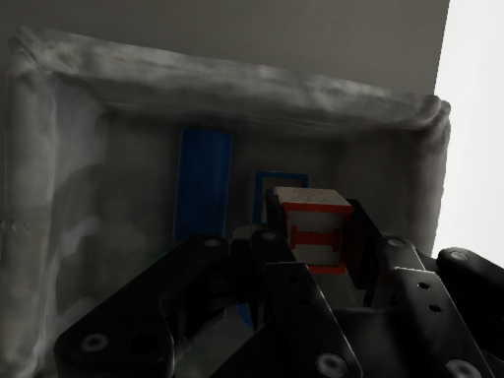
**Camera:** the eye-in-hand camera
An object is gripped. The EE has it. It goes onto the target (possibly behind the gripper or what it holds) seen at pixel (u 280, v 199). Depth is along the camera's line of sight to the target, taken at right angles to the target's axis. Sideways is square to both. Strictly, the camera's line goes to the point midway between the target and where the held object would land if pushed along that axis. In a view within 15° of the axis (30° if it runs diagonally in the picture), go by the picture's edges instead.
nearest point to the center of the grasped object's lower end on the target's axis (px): (294, 203)
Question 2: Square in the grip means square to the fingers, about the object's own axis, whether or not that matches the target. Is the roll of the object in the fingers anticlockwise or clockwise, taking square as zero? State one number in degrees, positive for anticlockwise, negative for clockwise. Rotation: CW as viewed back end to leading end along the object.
0
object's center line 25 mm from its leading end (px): (311, 236)
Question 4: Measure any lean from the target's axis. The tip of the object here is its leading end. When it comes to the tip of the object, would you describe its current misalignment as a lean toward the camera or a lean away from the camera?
Away
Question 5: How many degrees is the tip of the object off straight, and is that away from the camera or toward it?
4°, away from the camera
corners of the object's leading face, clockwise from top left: (274, 186), (335, 189), (328, 248), (269, 245)
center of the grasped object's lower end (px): (302, 218)
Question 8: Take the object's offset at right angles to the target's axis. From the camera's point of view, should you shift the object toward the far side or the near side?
The near side
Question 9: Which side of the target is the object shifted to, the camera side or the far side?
The far side, 6.3 mm.
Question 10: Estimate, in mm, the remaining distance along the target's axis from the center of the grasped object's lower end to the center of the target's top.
Unclear from nearly end-on: about 23 to 45 mm. A side view would help.
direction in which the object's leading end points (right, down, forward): [-0.03, -0.22, 0.97]
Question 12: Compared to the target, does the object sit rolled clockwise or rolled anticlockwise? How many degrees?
anticlockwise, 2 degrees
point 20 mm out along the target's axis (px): (290, 202)
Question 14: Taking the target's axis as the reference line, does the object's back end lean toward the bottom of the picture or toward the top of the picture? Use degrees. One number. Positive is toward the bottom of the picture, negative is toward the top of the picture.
+12
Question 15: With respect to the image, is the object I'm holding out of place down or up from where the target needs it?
down
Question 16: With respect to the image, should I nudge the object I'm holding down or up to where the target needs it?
up
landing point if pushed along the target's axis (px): (287, 211)
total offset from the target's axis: 7.9 mm
